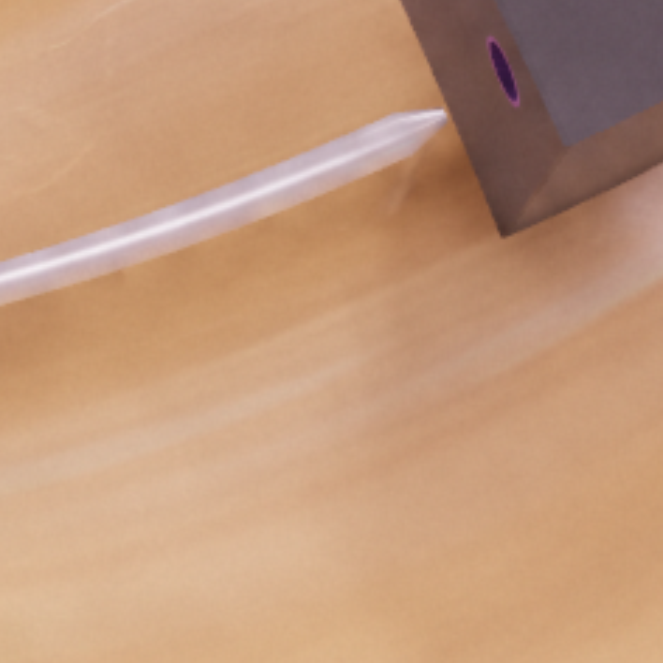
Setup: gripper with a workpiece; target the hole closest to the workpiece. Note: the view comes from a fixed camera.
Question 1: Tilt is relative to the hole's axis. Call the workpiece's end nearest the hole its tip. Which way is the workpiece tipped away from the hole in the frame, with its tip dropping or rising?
rising

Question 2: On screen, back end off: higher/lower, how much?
Lower, 2°

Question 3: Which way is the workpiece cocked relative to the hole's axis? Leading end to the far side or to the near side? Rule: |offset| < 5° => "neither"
neither

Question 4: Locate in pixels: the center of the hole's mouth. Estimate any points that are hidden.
(503, 71)

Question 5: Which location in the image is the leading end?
(445, 114)

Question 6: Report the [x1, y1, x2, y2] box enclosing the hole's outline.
[489, 41, 516, 101]

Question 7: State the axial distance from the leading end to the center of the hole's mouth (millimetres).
7 mm

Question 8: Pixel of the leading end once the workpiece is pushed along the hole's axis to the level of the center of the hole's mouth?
(508, 87)

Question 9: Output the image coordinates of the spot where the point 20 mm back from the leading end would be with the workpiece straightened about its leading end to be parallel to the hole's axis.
(249, 190)
